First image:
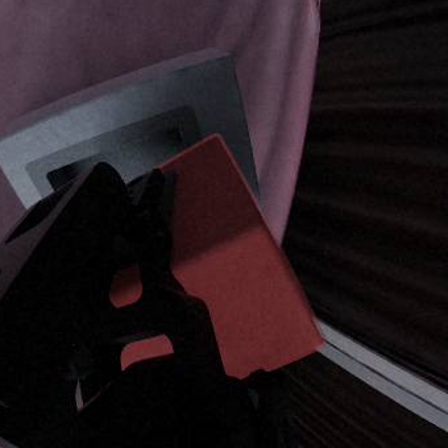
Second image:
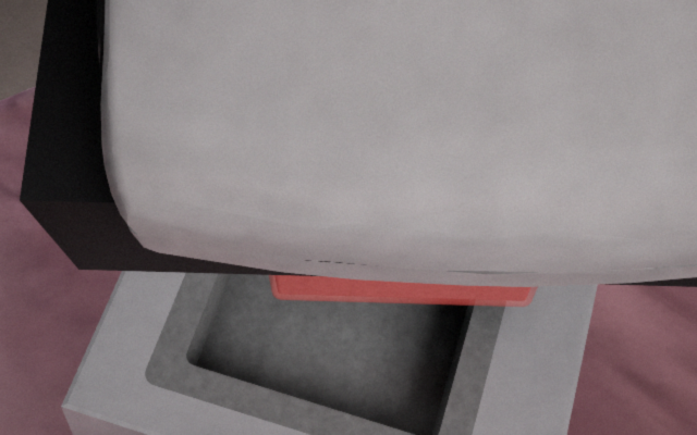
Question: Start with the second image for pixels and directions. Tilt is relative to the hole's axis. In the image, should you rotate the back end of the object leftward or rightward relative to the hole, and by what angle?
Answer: Rightward, 5.2°

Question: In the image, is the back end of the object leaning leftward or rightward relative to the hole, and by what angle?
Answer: Leftward, 5.2°

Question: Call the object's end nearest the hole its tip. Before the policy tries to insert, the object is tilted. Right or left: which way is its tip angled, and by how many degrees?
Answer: Right, 5.2 degrees

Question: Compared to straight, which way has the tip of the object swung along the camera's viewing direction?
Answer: Away from the camera

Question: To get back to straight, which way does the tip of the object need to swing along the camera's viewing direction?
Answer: Toward the camera

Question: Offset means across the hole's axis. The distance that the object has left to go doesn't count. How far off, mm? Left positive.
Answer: -9 mm

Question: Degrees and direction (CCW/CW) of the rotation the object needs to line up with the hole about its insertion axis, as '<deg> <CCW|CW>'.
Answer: 14.5 CW

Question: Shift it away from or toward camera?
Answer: Toward

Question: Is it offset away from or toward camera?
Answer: Away

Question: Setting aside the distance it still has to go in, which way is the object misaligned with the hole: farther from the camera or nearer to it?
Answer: Farther
